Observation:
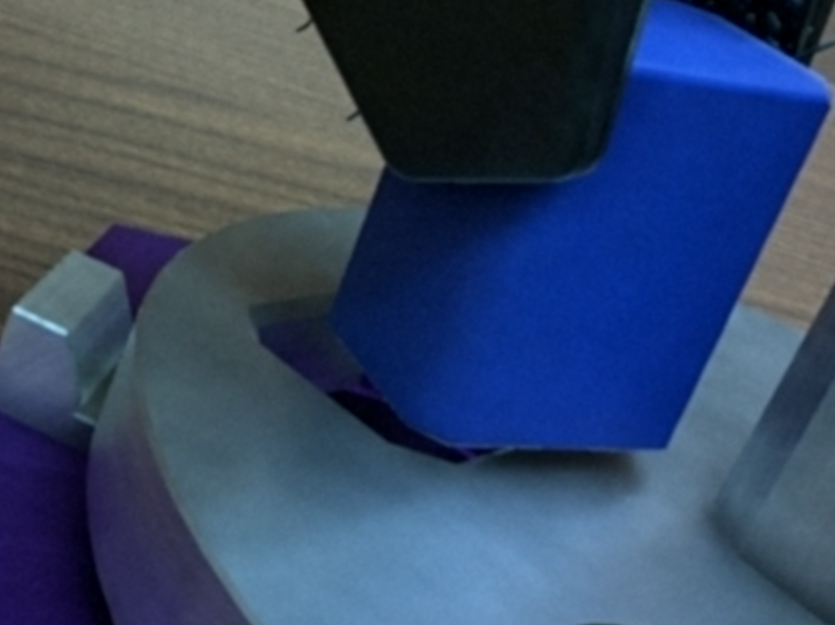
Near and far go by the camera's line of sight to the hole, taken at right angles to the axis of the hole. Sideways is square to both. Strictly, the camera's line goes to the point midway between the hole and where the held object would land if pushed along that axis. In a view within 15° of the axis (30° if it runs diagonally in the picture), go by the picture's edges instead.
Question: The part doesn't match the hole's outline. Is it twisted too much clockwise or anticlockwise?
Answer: clockwise
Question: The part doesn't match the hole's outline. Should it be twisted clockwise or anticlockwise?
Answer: anticlockwise
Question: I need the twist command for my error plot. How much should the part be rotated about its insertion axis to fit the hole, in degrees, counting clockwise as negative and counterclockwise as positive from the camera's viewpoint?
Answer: 23°
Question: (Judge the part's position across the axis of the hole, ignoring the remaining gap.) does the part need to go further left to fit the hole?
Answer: yes
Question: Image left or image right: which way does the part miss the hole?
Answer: Image right
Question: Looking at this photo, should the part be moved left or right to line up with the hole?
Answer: It should be moved left.
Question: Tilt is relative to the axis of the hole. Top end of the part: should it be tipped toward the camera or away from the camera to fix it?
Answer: away
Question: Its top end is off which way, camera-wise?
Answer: Toward the camera.
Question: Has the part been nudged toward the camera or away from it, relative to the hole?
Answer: Toward it
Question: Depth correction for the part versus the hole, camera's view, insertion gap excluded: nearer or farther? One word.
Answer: farther
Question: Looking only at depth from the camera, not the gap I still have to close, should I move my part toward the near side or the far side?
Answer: Toward the far side.
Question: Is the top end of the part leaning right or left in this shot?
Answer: Left.
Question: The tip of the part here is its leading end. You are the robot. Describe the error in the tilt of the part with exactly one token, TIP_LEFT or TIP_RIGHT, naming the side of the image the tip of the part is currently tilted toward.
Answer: TIP_RIGHT
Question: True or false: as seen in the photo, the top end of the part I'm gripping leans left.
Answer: True
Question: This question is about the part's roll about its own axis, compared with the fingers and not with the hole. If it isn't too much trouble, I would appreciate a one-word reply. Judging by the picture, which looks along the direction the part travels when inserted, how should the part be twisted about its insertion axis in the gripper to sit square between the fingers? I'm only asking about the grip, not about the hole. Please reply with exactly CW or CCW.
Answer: CCW
